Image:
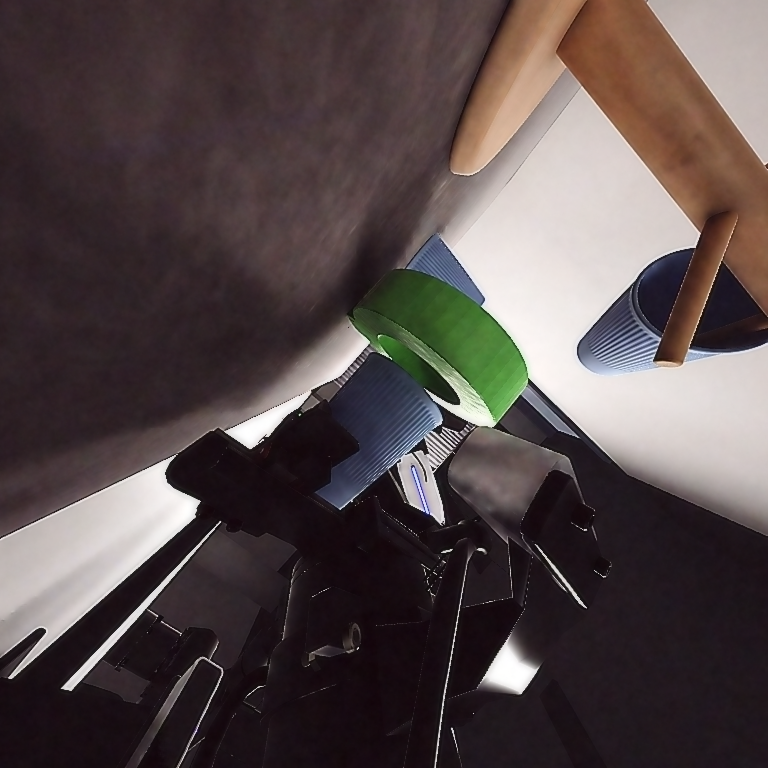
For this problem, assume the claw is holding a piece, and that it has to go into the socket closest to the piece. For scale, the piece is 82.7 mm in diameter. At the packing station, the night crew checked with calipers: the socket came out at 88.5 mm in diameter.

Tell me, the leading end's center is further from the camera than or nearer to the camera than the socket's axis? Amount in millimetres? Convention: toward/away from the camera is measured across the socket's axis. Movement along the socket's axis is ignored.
Hard to tell from this view: somewhere between 6.0 mm nearer and 12.0 mm further. I'd look again from closer, or from another side.

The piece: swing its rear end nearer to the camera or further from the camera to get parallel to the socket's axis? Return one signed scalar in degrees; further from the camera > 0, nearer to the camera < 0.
9

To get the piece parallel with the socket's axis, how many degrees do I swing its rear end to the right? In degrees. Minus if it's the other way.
4

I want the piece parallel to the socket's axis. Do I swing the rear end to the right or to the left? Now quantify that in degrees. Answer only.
4° right
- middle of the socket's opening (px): (416, 371)
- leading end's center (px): (403, 388)
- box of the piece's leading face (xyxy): [369, 351, 443, 423]
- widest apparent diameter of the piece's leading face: 100 px
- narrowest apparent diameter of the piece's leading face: 26 px
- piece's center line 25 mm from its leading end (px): (383, 409)
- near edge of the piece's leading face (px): (414, 377)
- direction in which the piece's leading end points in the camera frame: [0.70, -0.68, 0.21]
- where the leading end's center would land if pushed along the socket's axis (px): (418, 372)
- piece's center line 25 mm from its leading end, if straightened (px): (384, 411)
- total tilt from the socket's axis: 10°
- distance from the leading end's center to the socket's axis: 1.6 mm
